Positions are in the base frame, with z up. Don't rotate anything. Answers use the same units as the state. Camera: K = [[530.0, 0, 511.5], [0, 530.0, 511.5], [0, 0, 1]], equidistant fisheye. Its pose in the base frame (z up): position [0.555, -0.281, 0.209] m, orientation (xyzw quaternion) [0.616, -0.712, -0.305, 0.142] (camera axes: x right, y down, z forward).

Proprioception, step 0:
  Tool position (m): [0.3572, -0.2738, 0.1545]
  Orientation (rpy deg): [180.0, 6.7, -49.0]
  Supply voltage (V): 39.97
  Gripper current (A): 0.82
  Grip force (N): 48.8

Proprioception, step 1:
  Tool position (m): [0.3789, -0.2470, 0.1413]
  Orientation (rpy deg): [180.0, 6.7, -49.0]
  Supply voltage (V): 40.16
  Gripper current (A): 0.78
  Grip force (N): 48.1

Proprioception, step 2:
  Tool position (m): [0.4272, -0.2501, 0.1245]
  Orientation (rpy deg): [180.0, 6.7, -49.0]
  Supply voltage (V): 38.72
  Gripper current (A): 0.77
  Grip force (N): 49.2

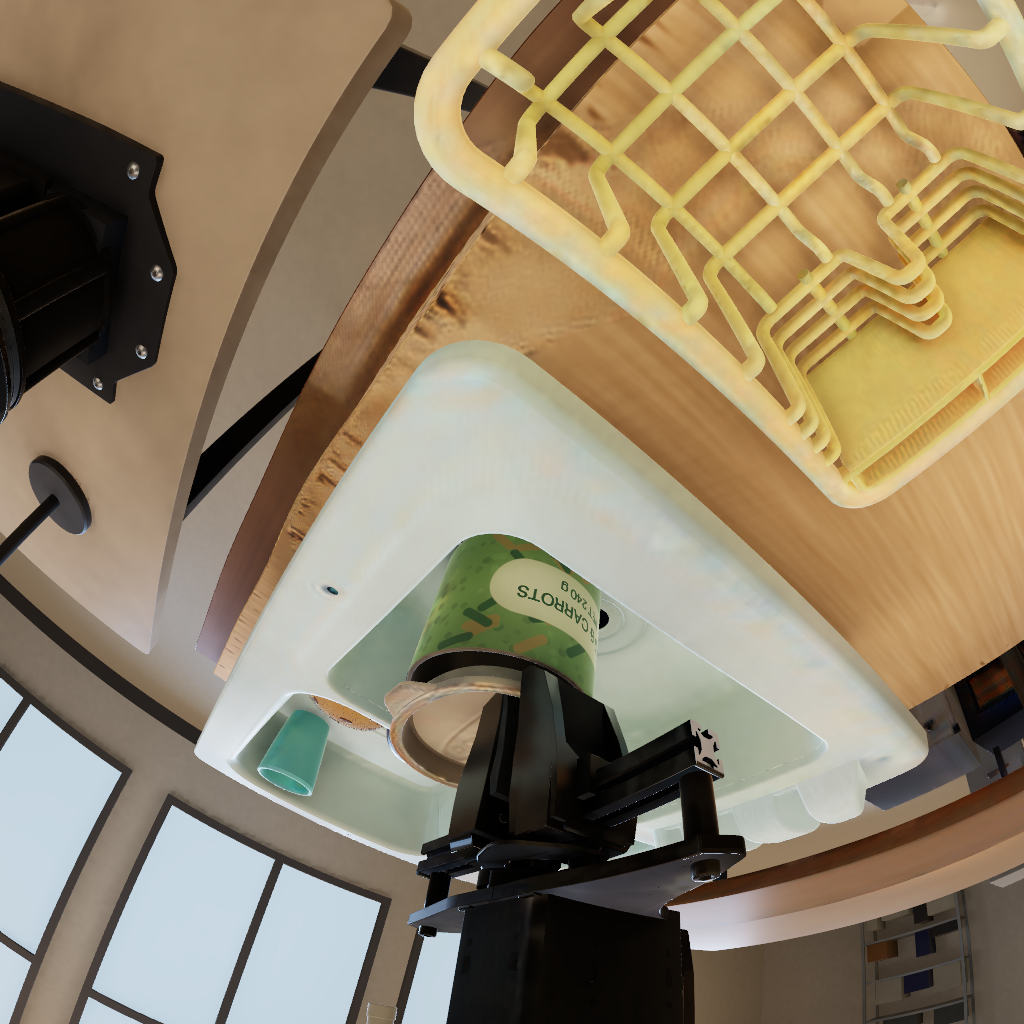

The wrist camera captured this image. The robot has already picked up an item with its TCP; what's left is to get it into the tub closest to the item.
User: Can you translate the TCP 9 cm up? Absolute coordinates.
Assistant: [0.4272, -0.2501, 0.2145]
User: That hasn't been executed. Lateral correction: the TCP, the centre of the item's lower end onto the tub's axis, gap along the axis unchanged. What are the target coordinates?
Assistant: [0.4272, -0.2506, 0.1245]
